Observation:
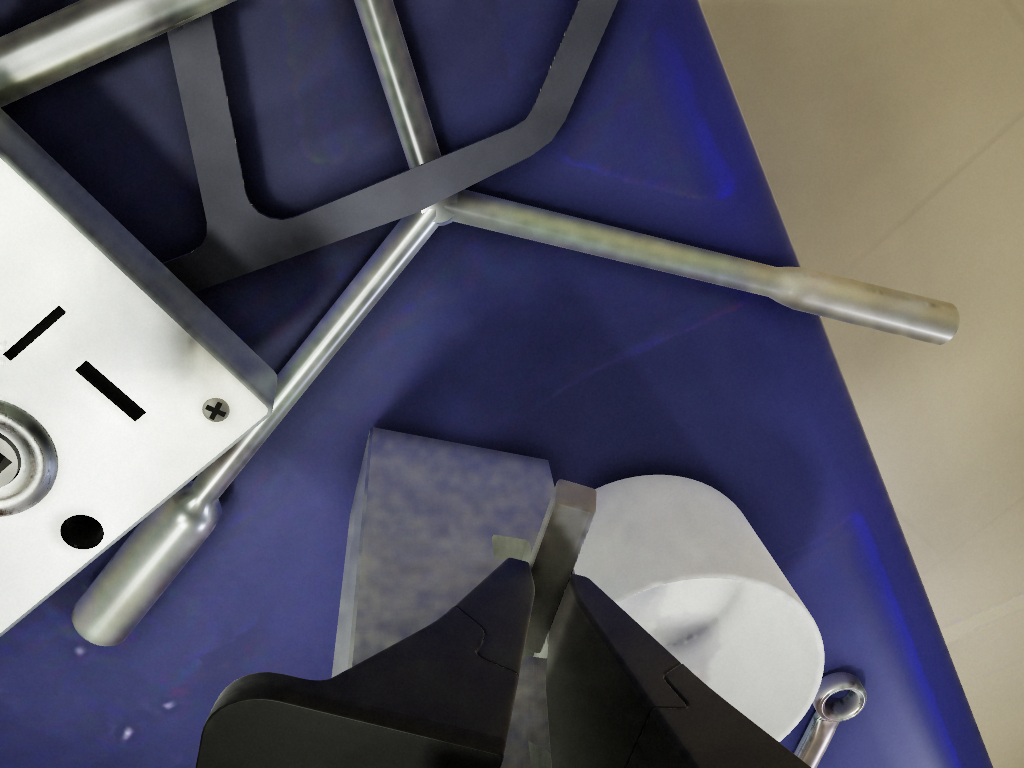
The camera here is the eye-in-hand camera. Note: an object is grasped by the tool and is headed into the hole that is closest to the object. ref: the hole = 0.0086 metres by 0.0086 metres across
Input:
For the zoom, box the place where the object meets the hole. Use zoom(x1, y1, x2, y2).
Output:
zoom(340, 460, 600, 720)
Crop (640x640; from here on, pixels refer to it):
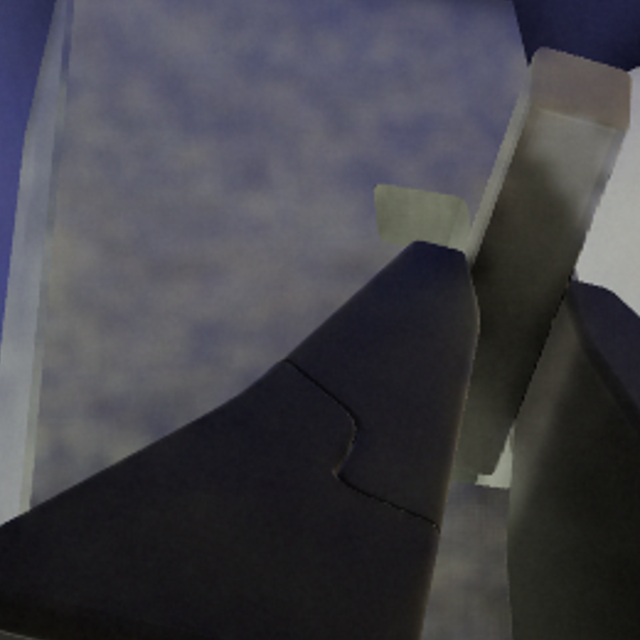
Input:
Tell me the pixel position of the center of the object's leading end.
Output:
(452, 434)
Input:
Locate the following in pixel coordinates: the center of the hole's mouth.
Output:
(456, 442)
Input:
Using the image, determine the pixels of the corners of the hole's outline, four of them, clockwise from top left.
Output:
(397, 395), (504, 412), (517, 490), (406, 474)
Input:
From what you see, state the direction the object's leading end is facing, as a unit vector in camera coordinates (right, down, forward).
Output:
[-0.26, 0.84, 0.48]
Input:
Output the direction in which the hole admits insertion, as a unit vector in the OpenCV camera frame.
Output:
[-0.26, 0.87, 0.41]
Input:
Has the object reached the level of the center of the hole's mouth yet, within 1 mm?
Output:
No
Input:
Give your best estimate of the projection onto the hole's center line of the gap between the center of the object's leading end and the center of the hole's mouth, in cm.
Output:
0.38
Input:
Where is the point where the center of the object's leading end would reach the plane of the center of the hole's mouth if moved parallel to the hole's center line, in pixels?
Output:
(439, 472)
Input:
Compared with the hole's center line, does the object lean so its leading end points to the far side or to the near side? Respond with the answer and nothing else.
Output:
Far side
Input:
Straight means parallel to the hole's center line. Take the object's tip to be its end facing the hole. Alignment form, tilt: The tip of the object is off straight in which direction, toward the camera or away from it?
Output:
The tip is off straight by 4° away from the camera.
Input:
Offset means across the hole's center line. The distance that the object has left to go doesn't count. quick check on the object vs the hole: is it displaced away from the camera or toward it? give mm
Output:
toward the camera, 4.0 mm
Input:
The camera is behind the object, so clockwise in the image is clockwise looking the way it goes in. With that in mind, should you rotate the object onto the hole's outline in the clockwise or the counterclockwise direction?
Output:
Rotate it in the counterclockwise direction.
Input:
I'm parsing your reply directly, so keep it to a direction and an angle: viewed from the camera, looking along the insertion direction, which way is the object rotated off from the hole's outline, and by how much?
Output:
clockwise 11°
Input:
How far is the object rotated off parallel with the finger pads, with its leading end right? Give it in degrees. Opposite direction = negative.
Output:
0
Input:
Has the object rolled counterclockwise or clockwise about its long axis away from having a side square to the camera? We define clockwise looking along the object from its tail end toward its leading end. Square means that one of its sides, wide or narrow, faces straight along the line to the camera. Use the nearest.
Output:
Counterclockwise
